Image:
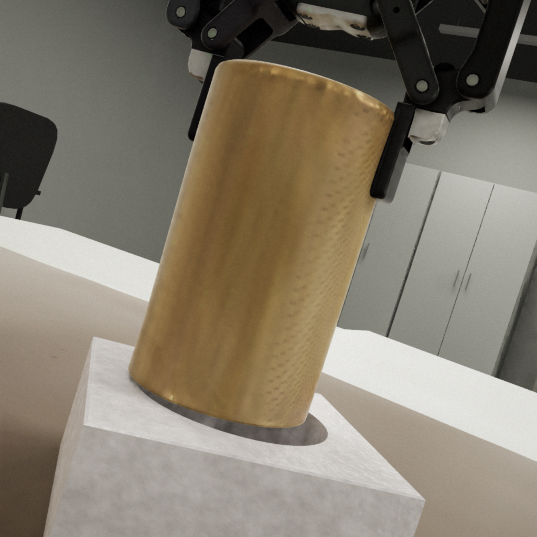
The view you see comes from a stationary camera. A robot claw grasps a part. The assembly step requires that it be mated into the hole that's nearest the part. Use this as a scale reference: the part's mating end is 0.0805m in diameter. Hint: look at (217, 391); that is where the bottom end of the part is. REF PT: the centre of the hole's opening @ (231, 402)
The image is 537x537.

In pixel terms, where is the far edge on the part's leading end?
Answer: (224, 371)
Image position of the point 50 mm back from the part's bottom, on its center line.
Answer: (251, 281)
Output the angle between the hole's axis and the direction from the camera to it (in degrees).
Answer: 75°
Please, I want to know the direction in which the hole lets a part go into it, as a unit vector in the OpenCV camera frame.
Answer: [-0.30, 0.95, 0.05]
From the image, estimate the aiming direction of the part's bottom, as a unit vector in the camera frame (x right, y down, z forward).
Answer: [-0.30, 0.95, 0.07]
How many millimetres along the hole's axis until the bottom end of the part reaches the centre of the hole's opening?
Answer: 2 mm
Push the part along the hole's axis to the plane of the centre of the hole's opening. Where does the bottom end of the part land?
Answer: (216, 395)
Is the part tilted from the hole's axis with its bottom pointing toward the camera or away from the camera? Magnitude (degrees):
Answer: away, 1°
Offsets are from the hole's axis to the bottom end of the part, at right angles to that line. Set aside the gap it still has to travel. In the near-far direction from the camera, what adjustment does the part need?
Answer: Move it nearer the camera.
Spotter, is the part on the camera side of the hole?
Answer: No
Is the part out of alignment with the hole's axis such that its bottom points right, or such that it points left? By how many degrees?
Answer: 0°
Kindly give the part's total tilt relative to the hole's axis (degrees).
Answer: 1°
